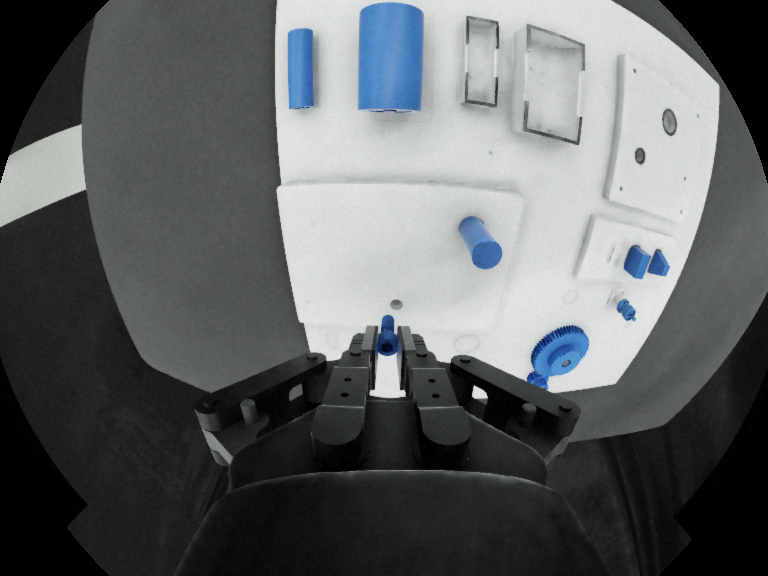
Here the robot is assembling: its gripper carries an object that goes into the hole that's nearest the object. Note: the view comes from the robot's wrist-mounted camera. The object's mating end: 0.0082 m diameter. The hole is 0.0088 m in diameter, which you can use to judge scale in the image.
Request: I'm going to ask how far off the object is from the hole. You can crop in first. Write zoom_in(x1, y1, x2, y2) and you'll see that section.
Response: zoom_in(340, 260, 440, 360)
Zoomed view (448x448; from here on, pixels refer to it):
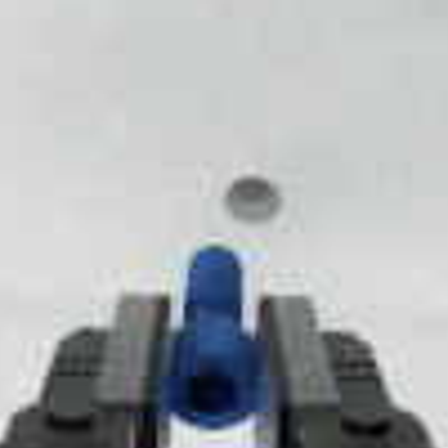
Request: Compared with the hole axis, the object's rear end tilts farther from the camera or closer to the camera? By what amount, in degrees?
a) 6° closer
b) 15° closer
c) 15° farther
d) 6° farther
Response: a
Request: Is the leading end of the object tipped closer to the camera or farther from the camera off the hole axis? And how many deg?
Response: 6° farther
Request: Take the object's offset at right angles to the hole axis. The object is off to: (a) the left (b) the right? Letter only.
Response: a
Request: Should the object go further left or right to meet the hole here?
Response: right
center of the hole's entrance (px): [253, 201]
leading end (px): [215, 269]
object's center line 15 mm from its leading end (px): [213, 330]
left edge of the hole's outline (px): [224, 199]
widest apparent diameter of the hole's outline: 57 px
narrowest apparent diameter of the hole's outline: 46 px
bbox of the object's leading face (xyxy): [187, 245, 243, 292]
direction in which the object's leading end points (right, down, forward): [0.03, -0.45, 0.89]
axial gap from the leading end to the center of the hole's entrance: 16.8 mm
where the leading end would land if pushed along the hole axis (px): [220, 200]
